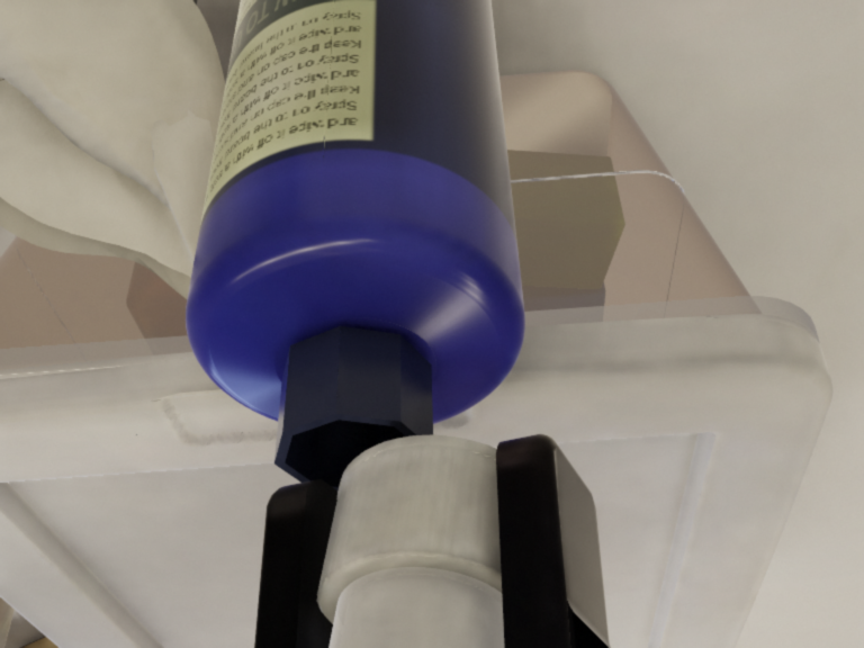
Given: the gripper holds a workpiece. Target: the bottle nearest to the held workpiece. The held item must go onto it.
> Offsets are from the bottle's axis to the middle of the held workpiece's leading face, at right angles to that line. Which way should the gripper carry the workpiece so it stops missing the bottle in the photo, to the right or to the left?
It should carry it to the left.

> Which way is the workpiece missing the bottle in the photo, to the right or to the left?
It's missing it to the right.

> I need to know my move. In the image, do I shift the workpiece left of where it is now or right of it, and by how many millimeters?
Left of it, 12.0 mm

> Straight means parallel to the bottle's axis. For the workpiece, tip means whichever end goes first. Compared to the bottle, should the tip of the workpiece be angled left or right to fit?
Left.

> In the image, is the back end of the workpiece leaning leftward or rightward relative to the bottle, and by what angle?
Leftward, 8°

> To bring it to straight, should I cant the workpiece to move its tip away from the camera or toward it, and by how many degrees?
Tip toward the camera, 9°

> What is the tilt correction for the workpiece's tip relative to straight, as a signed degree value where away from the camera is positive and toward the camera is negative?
-9°
